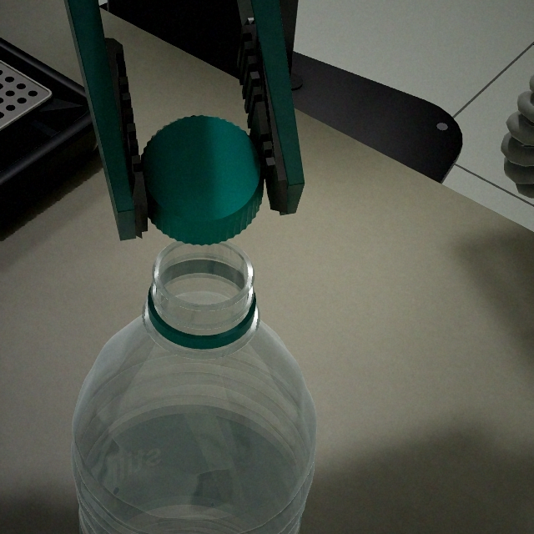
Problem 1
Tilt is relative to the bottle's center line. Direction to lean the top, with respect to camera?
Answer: Away from the camera.
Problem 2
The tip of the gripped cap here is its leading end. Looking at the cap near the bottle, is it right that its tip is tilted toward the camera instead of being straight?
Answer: No
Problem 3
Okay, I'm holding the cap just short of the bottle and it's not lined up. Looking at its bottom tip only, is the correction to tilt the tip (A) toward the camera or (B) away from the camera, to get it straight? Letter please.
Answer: A
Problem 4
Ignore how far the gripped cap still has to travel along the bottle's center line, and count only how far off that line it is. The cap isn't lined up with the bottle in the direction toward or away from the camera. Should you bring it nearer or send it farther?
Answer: Nearer
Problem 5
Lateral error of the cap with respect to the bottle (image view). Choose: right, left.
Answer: Left
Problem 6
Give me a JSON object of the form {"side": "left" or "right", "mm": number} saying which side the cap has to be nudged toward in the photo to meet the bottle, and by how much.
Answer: {"side": "right", "mm": 2}
